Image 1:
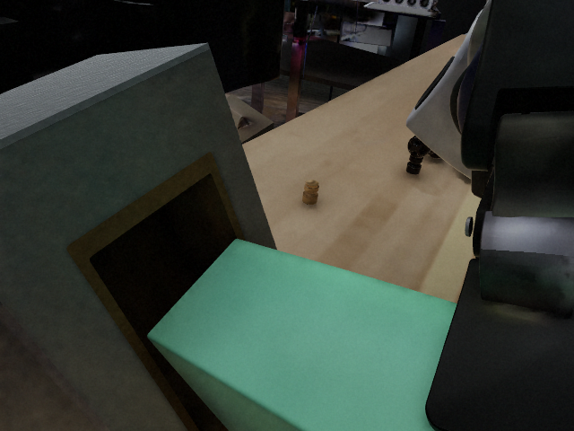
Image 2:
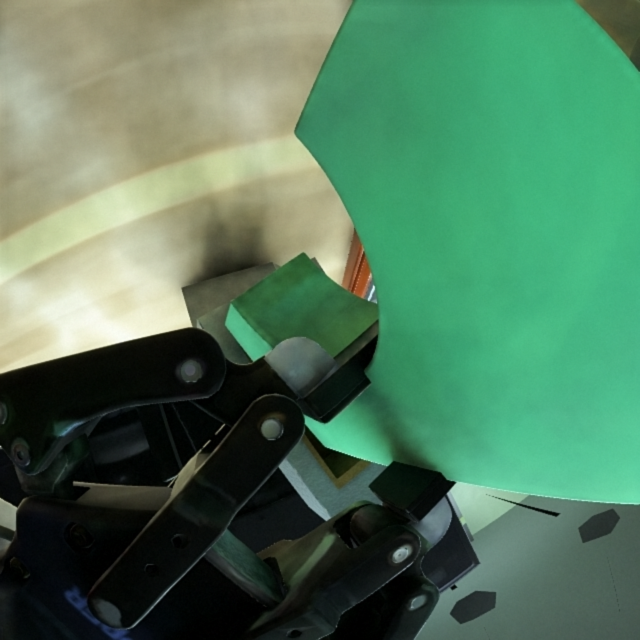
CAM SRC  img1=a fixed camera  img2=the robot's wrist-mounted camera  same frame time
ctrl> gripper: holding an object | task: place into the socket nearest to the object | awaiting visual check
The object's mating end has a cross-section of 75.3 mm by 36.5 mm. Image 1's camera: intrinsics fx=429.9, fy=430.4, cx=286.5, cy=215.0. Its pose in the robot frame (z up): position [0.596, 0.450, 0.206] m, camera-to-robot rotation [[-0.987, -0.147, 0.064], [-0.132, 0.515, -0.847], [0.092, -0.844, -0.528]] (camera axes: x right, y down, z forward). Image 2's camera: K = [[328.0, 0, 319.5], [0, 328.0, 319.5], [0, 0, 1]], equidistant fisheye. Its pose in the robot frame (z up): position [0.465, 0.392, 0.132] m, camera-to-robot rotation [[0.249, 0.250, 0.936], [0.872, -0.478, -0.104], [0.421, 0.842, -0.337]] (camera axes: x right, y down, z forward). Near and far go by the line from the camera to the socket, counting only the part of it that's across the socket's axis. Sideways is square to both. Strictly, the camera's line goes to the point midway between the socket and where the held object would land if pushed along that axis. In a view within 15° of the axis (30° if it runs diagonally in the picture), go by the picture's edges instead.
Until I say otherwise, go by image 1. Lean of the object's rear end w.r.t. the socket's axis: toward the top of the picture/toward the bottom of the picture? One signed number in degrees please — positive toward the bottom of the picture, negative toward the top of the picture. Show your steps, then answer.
Leading end at (243, 357)
30 mm back along its center line: (320, 398)
If it were straight, that would be at (319, 399)
The difference has a component of 1.4 px toward the top of the picture
At about 3.83 px/mm, that's 1.4 / 3.83 = 0.4 mm
Its rear end leans asin(0.4 / 30) = 1° that way, so its leading end points toward the bottom of the picture
=> -1
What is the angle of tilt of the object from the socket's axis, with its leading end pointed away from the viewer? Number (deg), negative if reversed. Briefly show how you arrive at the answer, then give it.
If it were straight, the object would be seen about 53° from end-on
It's seen about 53° from end-on
Its rear end leans 53 - 53 = 0°
=> 0
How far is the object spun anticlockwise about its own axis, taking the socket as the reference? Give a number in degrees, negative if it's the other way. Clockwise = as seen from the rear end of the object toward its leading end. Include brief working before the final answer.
Across its leading end, its midline runs from (206, 407) to (275, 314)
Matched to the socket, that would run from (204, 403) to (277, 318)
So it's rolled about 6° anticlockwise
=> 6
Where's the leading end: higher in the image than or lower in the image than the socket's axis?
lower
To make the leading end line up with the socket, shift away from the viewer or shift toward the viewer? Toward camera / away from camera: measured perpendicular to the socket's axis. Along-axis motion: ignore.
toward
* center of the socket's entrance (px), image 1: (209, 317)
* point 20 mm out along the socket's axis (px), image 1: (257, 341)
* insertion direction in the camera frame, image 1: [-0.76, -0.18, 0.62]
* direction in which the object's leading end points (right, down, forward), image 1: [-0.77, -0.18, 0.61]
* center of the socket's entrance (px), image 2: (324, 395)
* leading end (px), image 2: (302, 364)
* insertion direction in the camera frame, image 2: [-0.35, 0.24, 0.90]
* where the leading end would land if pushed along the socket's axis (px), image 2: (300, 365)
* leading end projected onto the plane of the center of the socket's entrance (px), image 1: (234, 352)
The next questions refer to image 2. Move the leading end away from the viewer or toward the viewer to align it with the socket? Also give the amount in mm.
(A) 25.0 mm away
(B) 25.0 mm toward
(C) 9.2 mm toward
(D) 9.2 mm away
D
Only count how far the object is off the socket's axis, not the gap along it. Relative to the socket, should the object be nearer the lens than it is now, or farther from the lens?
Farther
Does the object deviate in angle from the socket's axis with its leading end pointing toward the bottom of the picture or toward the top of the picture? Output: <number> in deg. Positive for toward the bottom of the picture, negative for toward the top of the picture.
0
